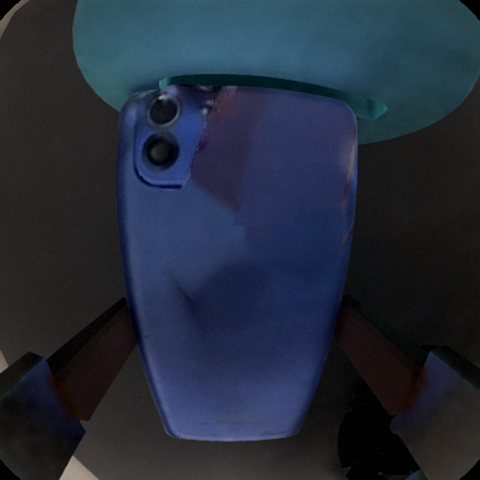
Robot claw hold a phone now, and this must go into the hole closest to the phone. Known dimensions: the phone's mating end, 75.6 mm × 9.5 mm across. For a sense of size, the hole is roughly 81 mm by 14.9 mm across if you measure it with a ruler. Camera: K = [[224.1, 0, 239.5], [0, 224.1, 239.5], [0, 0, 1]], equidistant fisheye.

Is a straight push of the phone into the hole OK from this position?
No. Swing the phone's back end 8 degrees to the near side, pivoting on its leading end. Shift the phone 13.2 mm right and 6.3 mm to the far side. Then slide it straight in.
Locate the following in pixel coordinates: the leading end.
[240, 87]
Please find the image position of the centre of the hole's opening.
[282, 91]
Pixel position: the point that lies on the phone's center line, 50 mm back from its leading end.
[236, 249]
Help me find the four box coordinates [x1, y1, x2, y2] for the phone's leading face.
[133, 80, 342, 104]
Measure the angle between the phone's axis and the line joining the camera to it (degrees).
64 degrees
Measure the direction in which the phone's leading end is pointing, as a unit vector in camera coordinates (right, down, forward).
[0.02, -0.98, -0.22]
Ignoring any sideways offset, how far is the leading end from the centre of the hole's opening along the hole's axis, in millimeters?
3.0 mm
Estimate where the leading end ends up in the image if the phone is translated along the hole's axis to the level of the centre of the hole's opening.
[240, 80]
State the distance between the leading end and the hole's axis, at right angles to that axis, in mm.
14.6 mm
